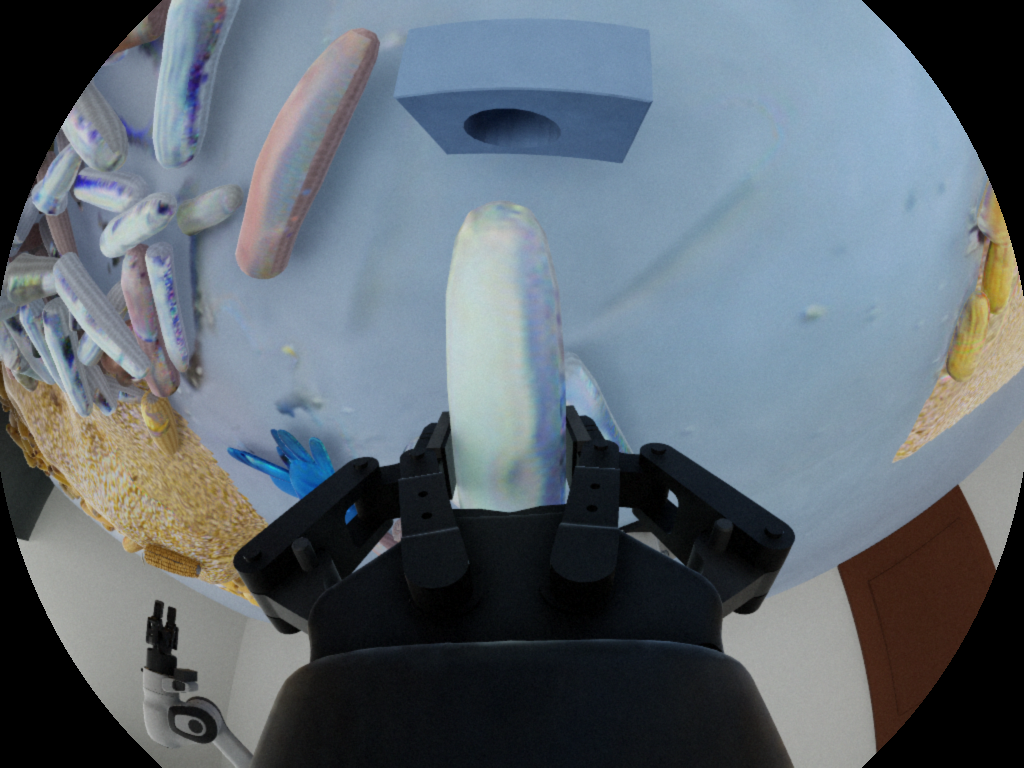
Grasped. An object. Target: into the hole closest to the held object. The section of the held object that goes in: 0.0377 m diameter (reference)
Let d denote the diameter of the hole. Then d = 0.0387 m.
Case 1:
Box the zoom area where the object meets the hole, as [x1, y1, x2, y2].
[330, 60, 830, 560]
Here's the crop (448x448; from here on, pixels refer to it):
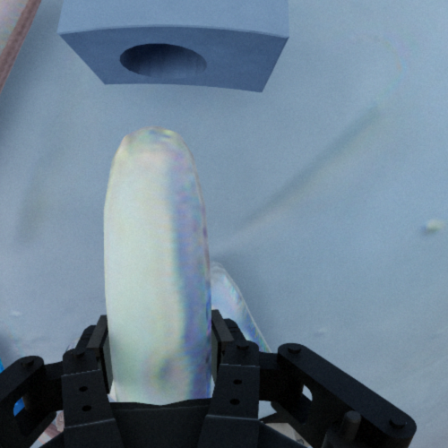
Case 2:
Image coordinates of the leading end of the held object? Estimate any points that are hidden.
[151, 130]
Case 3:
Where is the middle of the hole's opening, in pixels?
[163, 62]
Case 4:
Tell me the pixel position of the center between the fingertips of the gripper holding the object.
[160, 334]
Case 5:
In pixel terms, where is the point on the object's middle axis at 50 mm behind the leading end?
[157, 243]
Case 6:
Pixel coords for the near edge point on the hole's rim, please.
[165, 43]
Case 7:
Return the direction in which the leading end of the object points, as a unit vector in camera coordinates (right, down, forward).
[-0.05, -0.99, -0.16]
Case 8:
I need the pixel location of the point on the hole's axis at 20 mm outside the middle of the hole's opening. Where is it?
[159, 102]
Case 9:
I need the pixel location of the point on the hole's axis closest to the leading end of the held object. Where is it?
[156, 130]
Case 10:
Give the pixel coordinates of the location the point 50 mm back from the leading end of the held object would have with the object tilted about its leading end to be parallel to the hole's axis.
[142, 242]
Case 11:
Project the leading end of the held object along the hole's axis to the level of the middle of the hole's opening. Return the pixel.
[158, 62]
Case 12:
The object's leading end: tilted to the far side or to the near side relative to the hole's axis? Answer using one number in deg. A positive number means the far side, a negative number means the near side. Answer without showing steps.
6
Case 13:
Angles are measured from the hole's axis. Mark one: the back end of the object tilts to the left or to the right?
right
